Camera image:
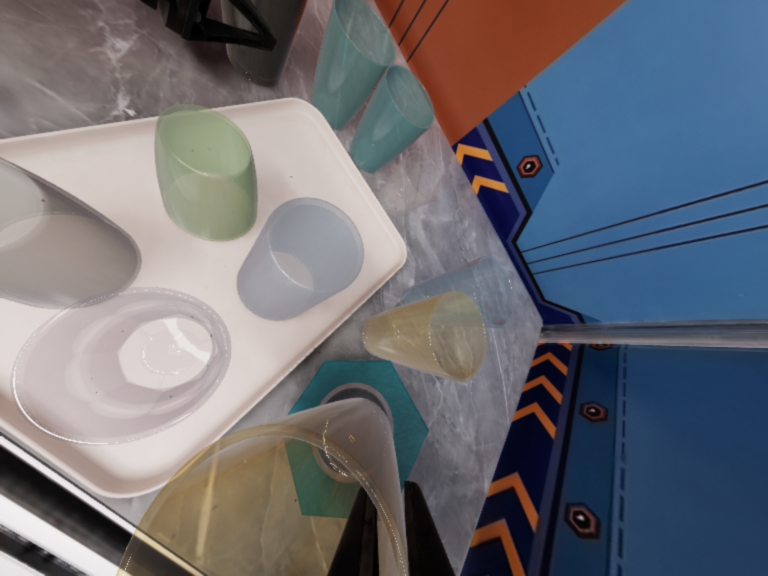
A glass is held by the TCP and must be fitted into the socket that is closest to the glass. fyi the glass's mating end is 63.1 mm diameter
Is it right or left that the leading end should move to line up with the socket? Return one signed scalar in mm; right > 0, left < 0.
-7.3

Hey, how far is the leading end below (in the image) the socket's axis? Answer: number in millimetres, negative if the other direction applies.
+5.5

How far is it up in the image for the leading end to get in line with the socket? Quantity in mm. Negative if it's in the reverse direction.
+5.5

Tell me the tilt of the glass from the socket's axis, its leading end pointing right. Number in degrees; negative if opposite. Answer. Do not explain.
-1

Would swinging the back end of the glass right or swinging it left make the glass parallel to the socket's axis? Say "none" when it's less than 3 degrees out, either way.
none

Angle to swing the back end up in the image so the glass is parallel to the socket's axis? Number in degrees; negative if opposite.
+13

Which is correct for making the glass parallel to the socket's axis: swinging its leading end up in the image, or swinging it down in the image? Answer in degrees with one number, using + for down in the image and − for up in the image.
+13
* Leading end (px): (357, 435)
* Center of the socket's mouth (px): (351, 427)
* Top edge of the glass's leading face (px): (357, 397)
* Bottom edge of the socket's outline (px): (348, 475)
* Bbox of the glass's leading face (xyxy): [323, 397, 391, 477]
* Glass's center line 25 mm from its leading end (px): (350, 446)
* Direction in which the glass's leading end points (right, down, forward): [0.09, 0.30, 0.95]
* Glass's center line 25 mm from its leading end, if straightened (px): (350, 437)
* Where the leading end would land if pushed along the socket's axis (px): (359, 435)
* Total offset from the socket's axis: 9.2 mm
